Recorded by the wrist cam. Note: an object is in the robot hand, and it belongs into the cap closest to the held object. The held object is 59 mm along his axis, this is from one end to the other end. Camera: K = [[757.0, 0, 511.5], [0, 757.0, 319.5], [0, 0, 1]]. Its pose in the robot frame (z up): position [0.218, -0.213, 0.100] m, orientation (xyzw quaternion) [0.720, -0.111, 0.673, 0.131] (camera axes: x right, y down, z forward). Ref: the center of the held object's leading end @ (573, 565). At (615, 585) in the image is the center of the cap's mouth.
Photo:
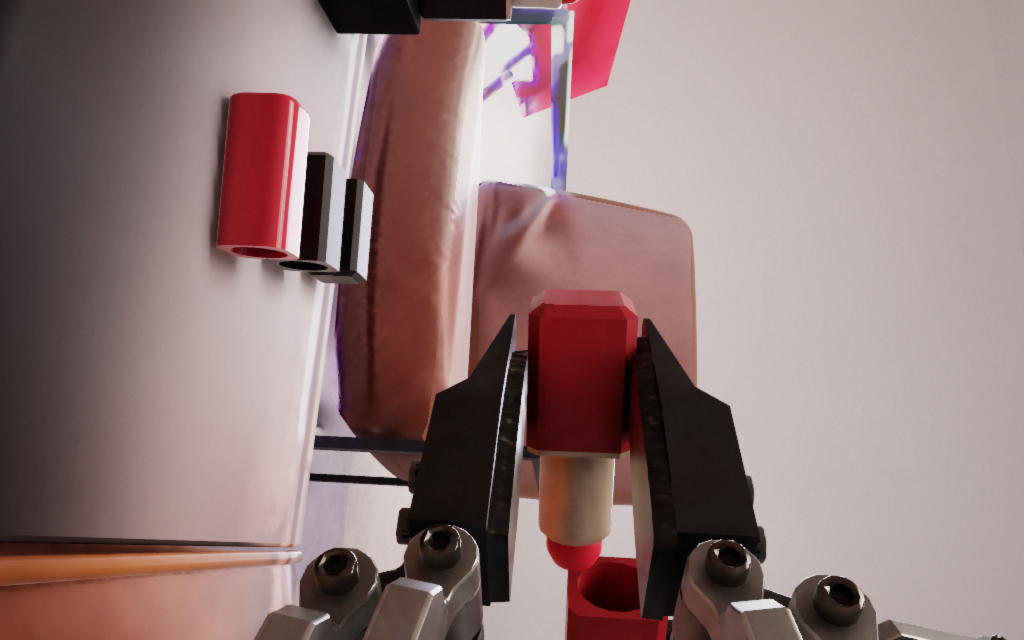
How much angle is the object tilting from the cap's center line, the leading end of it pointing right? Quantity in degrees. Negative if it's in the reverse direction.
1
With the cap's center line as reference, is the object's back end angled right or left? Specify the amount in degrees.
1 degree left
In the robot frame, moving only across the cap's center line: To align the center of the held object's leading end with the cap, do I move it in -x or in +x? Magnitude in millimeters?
0.4 mm -x
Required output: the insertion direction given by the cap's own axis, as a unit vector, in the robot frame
[-0.03, -1.00, 0.00]
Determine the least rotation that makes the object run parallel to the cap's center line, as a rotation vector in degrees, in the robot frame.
[1, 0, 5]
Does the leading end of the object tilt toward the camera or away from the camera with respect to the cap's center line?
Toward
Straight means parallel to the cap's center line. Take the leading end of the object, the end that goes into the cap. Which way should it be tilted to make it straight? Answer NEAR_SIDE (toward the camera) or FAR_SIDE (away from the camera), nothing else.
FAR_SIDE
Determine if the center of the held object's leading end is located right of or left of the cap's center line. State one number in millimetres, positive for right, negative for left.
-9.3
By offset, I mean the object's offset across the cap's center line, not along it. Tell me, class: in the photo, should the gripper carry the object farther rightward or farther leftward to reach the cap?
It should carry it farther rightward.
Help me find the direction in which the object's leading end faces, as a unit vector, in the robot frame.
[-0.11, -0.99, 0.01]
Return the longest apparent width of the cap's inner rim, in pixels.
77
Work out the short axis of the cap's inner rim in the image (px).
48
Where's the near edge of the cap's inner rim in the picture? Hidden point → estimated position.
(615, 611)
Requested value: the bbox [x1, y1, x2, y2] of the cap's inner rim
[577, 562, 654, 612]
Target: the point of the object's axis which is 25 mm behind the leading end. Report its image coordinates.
(577, 457)
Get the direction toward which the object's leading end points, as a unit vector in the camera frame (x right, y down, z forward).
[-0.01, 0.97, 0.23]
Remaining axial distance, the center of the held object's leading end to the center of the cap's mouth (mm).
4.3 mm
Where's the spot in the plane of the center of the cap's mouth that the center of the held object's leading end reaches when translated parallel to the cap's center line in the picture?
(572, 582)
